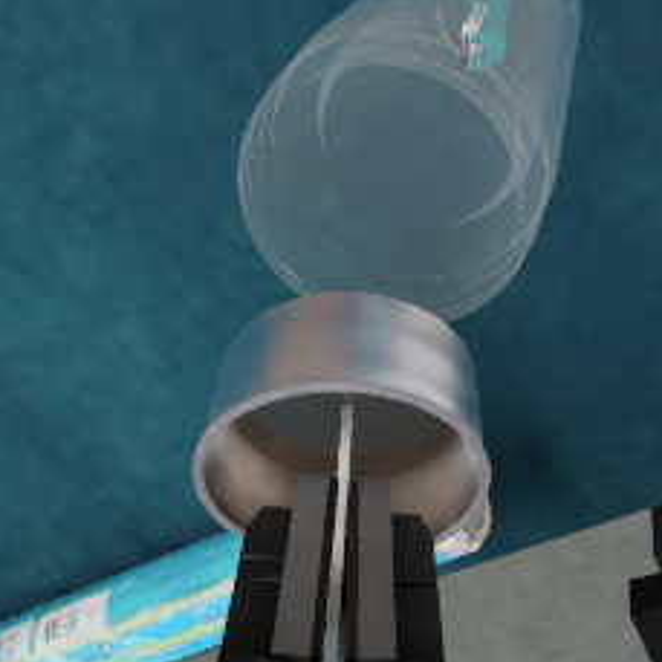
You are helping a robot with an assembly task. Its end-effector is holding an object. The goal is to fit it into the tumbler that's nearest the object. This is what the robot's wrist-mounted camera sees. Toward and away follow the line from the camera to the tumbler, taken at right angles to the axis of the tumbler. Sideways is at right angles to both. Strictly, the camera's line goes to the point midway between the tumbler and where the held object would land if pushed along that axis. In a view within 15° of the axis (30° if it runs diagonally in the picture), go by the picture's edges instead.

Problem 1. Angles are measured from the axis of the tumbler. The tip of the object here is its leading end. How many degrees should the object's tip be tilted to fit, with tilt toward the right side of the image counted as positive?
16.3°

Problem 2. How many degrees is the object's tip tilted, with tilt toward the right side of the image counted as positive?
-16.3°

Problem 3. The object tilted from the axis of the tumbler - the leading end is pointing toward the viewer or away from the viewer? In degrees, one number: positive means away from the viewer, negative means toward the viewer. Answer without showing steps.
-10.8

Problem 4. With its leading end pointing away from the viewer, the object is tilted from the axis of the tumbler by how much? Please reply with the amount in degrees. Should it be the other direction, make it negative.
-10.8

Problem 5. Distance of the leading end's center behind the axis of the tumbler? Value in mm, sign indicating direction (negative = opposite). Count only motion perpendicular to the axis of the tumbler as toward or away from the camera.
26.0

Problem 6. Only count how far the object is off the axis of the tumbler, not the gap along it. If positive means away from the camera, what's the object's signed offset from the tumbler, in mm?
+26.0 mm

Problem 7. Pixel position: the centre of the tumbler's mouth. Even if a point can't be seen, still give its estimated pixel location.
(383, 197)

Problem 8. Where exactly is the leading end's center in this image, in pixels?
(349, 382)

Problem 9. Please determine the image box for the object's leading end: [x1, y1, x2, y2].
[221, 291, 475, 460]

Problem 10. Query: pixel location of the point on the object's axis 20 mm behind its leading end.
(343, 473)

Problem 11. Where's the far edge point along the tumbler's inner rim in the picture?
(332, 302)

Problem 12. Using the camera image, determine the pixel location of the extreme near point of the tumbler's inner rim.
(440, 79)

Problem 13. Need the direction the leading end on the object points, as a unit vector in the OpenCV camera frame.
[-0.02, -0.60, 0.80]

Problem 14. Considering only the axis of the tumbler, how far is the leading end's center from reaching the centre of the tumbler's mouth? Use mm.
23.8 mm

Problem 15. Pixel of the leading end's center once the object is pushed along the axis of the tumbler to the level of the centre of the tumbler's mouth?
(377, 319)

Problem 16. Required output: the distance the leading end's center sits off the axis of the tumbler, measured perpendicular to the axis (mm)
28.0
